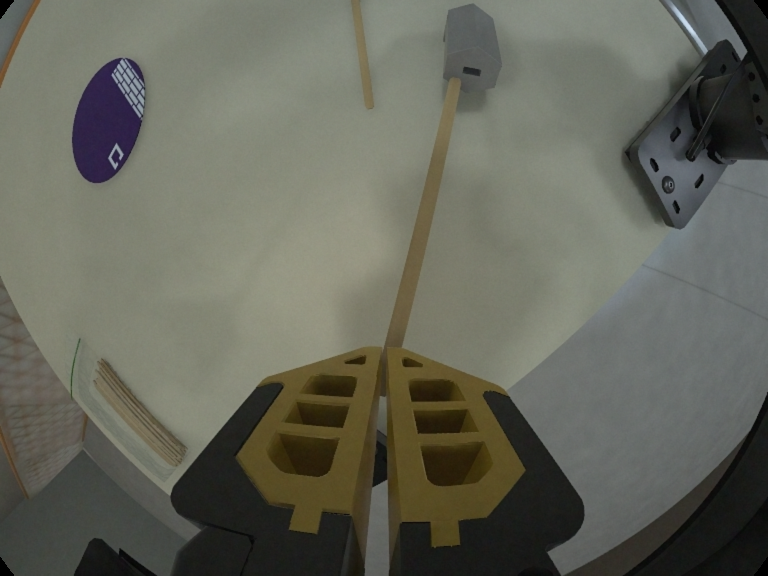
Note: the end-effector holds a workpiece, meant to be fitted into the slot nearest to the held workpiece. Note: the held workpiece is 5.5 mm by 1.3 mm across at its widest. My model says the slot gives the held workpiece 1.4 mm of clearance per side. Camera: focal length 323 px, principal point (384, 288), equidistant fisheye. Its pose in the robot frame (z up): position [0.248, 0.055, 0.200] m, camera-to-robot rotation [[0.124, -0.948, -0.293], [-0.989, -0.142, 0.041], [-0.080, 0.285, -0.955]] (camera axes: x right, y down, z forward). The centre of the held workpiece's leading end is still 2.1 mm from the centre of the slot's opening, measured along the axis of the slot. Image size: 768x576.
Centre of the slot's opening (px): (471, 71)
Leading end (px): (455, 78)
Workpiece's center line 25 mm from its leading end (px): (448, 113)
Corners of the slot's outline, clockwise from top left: (463, 66), (481, 69), (479, 76), (462, 73)
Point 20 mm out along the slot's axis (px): (472, 96)
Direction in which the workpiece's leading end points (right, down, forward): [0.25, -0.95, 0.21]
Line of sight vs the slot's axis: 34 degrees
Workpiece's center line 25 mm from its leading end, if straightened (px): (455, 112)
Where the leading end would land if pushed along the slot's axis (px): (455, 76)
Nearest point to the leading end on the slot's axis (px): (472, 73)
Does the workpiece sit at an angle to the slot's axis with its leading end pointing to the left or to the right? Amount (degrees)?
7 degrees right
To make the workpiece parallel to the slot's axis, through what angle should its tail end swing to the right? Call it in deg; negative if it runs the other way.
7
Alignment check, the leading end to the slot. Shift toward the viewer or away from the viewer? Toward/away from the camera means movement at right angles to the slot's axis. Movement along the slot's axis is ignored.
Toward
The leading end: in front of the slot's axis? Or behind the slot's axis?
Behind
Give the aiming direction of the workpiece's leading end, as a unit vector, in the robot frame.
[0.87, -0.10, -0.49]
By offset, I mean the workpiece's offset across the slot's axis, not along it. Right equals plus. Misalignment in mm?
-7.6 mm
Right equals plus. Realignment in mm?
7.6 mm
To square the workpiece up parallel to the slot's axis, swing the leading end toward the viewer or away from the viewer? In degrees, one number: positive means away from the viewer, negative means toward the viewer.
2
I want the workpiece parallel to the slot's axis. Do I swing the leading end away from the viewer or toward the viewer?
Away
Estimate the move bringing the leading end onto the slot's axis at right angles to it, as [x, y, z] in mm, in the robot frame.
[2.6, -6.8, 4.0]
